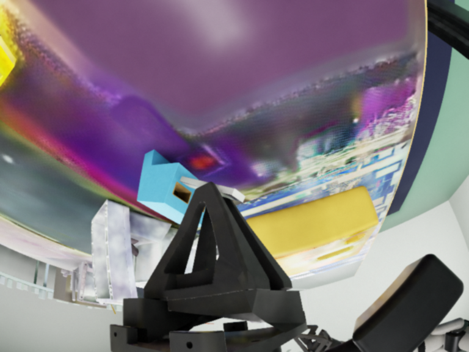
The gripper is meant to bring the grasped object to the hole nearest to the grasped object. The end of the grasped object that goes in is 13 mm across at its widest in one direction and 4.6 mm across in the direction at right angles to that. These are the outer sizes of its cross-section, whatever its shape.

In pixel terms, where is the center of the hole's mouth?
[182, 193]

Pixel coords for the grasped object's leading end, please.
[186, 181]

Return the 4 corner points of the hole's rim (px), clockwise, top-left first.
[177, 182], [191, 192], [187, 203], [173, 193]

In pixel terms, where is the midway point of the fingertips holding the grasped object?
[211, 189]

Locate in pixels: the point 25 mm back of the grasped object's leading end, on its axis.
[207, 187]

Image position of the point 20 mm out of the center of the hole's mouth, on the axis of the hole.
[201, 193]

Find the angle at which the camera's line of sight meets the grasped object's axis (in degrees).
38°

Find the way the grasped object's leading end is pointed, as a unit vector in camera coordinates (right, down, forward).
[-0.75, -0.14, 0.65]

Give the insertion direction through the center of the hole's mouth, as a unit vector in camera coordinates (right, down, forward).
[-0.87, 0.03, 0.50]

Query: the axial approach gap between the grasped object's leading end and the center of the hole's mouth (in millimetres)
3.5 mm

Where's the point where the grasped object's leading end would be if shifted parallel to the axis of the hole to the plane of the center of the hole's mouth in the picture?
[183, 181]

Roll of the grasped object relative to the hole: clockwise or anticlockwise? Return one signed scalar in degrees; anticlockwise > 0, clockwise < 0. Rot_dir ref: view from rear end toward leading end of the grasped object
4

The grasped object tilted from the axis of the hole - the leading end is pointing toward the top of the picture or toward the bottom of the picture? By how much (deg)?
Up, 10°

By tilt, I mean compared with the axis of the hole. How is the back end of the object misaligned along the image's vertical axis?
Tilted down

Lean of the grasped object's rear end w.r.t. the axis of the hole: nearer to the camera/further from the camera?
Nearer
